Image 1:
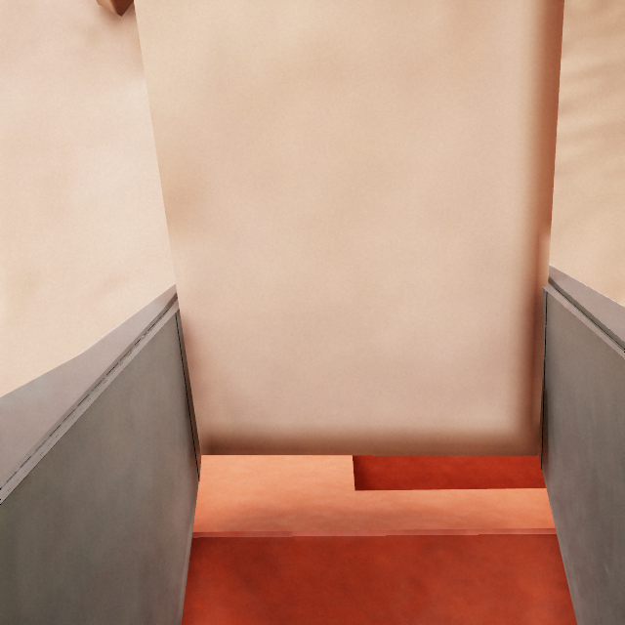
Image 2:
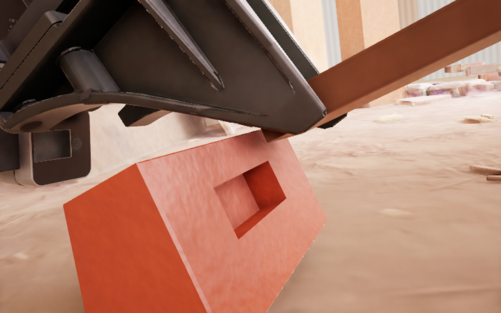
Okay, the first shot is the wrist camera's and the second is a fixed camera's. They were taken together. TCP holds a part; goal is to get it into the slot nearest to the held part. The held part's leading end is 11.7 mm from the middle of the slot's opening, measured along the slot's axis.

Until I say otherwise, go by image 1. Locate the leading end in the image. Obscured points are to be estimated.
x=366, y=443
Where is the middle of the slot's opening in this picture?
x=499, y=468
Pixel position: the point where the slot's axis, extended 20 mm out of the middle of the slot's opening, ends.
x=501, y=351
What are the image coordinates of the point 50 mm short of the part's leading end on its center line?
x=351, y=67
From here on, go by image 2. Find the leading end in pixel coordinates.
x=278, y=123
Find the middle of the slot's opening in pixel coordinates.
x=255, y=193
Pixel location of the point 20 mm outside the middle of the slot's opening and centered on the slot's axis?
x=304, y=171
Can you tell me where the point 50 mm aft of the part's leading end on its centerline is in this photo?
x=401, y=63
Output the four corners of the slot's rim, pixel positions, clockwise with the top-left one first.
x=213, y=187, x=268, y=160, x=286, y=198, x=238, y=239
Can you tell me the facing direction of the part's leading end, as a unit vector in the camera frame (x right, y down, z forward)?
[-0.83, 0.39, 0.39]
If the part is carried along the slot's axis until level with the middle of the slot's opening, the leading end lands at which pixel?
x=254, y=136
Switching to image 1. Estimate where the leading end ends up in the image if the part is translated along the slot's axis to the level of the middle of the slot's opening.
x=367, y=523
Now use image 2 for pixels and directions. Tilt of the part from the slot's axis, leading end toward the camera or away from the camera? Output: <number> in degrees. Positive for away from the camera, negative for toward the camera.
-1.1
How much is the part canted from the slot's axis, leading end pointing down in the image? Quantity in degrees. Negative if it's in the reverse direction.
-1.1
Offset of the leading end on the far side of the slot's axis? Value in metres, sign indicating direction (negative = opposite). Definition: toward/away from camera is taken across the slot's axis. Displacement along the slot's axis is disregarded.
+0.023
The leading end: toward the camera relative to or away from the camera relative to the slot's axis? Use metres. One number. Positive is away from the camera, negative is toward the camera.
+0.023
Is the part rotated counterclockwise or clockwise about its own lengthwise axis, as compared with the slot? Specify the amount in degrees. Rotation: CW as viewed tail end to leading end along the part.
Clockwise, 2.2°
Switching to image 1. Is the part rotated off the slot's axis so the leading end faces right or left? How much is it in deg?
Right, 1.3°
